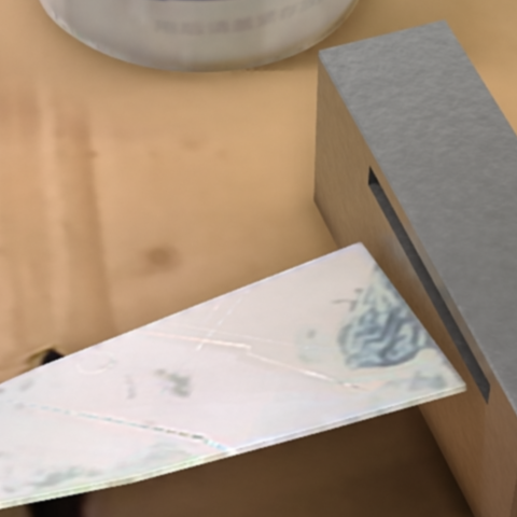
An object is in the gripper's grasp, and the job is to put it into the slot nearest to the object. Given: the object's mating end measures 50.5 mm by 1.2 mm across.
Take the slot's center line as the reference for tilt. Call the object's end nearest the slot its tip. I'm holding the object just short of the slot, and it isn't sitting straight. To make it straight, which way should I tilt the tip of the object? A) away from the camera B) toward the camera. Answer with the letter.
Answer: A
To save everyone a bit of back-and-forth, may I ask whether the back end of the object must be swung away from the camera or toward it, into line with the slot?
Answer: Toward
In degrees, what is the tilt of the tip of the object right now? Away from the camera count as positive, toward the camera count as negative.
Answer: -2°
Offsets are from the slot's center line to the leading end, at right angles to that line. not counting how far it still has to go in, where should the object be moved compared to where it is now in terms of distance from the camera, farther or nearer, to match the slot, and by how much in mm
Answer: nearer, 4.5 mm
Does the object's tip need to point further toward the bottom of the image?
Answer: Yes
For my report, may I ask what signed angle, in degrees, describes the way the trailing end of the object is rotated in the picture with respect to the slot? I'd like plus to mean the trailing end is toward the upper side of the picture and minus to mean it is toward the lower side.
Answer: -2°
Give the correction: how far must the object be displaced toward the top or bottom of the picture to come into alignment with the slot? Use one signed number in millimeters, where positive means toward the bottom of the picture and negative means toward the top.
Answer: -4.7 mm
